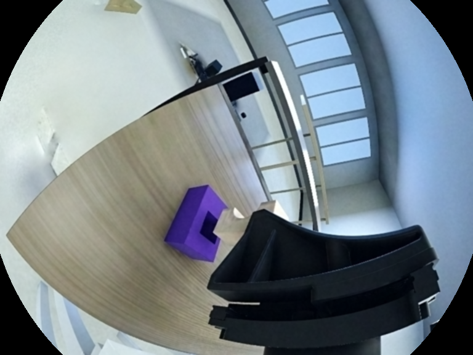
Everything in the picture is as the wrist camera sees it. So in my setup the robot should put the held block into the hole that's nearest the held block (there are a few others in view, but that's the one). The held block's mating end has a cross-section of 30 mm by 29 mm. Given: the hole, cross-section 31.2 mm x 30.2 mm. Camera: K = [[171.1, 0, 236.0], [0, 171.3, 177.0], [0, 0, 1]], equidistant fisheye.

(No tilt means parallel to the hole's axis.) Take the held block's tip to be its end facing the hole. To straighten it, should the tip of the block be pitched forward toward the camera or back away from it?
The tip should be pitched forward toward the camera.
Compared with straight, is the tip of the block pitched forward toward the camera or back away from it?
The tip is pitched back away from the camera.
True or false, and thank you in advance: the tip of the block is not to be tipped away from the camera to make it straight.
True
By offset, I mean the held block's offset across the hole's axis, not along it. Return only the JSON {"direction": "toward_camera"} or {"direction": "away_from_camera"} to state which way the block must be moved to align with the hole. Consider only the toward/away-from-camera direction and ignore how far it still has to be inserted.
{"direction": "away_from_camera"}
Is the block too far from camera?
No
